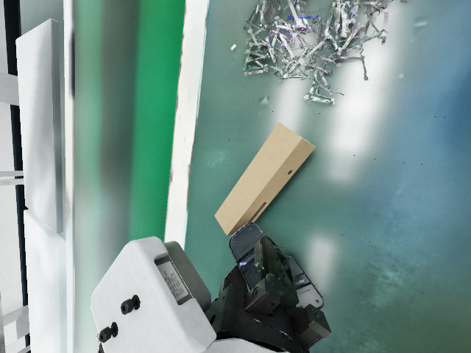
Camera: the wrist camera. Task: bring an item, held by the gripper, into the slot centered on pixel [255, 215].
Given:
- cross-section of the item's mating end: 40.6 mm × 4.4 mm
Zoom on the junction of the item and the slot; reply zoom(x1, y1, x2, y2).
zoom(190, 180, 290, 280)
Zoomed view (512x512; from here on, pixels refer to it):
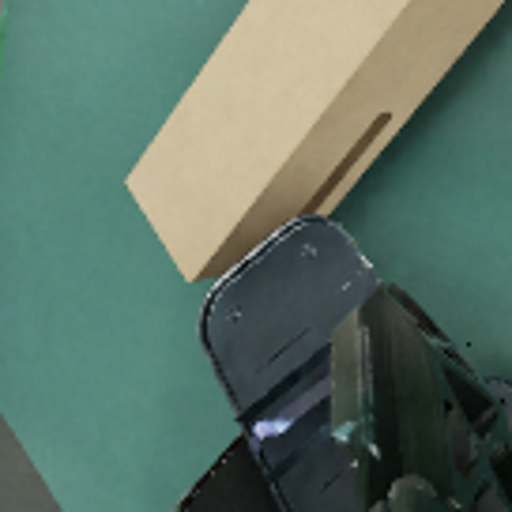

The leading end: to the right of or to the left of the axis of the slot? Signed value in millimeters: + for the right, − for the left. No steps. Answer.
-24.6

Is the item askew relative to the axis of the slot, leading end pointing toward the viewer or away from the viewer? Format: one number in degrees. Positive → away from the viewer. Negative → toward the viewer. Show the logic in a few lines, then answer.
If it were straight, the item would be seen about 69° from end-on
It's seen about 60° from end-on
Its back end leans 69 - 60 = 9° toward the viewer, so its leading end points away from the viewer
Final answer: 9

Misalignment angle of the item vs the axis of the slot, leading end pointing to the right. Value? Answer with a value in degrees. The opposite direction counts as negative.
3

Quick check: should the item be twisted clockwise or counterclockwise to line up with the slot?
counterclockwise

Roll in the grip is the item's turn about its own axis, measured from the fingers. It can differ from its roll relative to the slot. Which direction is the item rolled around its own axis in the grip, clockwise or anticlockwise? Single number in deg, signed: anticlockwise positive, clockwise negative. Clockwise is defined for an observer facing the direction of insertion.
-15

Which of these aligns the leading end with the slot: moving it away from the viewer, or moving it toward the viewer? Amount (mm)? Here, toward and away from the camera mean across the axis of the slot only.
Unclear from this view: probably between 8.0 mm toward and 2.0 mm away. I'd look again from closer, or from another side.
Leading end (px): [254, 254]
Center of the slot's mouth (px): [334, 179]
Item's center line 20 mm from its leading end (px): [297, 327]
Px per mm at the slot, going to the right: 4.4
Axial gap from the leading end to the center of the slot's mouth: 1.8 mm
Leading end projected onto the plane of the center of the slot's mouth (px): [249, 248]
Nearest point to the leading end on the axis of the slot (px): [338, 185]
